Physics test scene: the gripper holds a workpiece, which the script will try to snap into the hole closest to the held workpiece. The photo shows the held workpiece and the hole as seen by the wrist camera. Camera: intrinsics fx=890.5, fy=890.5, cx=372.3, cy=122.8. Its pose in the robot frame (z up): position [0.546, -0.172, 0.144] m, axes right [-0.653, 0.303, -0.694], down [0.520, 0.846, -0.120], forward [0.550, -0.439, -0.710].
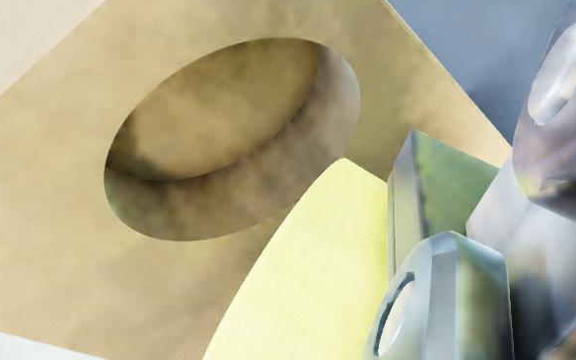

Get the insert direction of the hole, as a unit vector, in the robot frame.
[0.29, -0.96, 0.00]

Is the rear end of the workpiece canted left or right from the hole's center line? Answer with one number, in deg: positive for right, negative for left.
27.8

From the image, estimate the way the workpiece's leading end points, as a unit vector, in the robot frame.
[0.37, -0.74, 0.56]

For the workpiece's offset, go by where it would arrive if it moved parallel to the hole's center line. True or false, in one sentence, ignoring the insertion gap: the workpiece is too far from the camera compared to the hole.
True, it is too far from the camera.

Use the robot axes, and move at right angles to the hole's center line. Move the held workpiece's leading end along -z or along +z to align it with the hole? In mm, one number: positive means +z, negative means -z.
-2

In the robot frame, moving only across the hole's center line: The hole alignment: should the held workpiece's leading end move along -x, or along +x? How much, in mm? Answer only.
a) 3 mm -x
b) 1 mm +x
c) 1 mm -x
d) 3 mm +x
a

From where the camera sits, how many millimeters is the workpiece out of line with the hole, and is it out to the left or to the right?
4 mm, to the left

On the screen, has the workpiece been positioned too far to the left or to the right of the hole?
It has been positioned too far to the left.

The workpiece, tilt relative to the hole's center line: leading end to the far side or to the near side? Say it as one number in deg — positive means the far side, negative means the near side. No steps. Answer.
-22.0

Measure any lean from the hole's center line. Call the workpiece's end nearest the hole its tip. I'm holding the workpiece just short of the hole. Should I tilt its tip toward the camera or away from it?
Away from the camera.
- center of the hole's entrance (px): (240, 147)
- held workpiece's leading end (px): (274, 275)
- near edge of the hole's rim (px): (193, 60)
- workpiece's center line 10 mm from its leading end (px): (351, 324)
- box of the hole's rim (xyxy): [103, 37, 360, 240]
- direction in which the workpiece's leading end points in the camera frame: [-0.85, -0.50, 0.14]
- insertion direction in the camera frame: [-0.48, -0.66, 0.58]
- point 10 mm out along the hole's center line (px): (274, 206)
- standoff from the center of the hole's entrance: 17 mm
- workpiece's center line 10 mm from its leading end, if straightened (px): (314, 349)
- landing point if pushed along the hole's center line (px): (214, 167)
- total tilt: 34.9 degrees
